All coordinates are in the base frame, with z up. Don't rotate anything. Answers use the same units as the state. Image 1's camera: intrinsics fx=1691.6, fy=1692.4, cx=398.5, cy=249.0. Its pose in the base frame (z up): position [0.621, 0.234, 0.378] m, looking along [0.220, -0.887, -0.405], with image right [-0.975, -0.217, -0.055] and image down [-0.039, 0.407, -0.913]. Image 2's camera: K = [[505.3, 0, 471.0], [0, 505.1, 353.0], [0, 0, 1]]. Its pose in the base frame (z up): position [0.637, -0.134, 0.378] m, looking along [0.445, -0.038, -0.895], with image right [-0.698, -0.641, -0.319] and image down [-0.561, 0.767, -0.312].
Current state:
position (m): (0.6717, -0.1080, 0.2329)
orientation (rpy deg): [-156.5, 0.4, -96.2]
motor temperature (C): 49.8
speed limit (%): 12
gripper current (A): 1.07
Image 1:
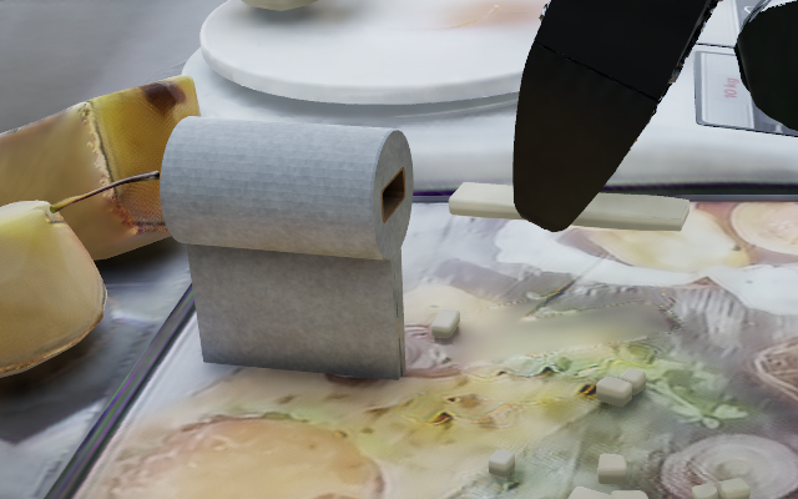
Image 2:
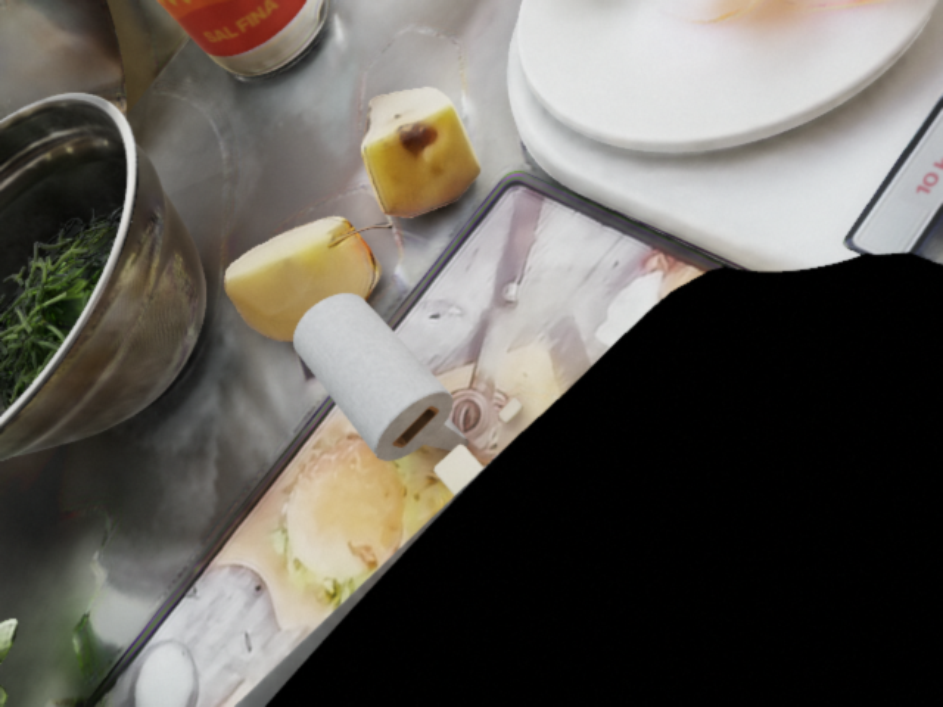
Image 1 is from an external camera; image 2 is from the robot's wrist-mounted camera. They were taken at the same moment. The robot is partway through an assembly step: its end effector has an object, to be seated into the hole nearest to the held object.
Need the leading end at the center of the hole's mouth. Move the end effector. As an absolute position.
(0.6858, -0.1078, 0.2333)

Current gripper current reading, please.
1.07 A
